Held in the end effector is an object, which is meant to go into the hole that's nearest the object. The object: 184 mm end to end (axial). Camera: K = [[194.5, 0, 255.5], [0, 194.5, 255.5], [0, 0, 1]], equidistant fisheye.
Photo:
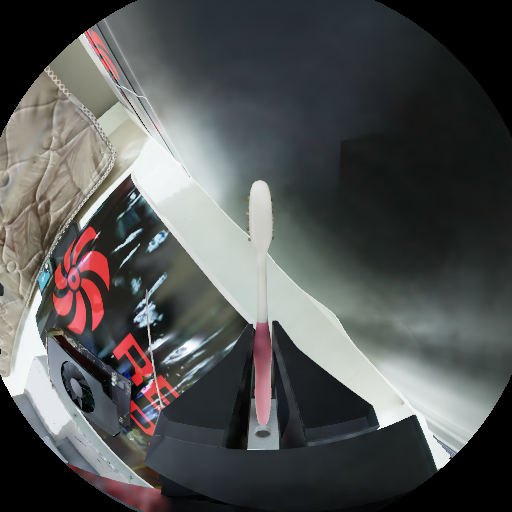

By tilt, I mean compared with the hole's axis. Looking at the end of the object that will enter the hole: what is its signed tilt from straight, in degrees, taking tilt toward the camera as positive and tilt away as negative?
3.1°
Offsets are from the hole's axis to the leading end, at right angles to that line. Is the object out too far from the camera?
Yes
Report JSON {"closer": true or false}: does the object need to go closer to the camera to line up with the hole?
{"closer": true}
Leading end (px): [263, 424]
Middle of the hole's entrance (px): [262, 431]
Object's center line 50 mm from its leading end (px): [262, 391]
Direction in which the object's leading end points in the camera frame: [0.02, 0.98, 0.18]
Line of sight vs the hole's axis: 25.1°
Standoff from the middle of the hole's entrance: 1.4 mm
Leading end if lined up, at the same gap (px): [262, 430]
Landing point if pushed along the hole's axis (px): [263, 424]
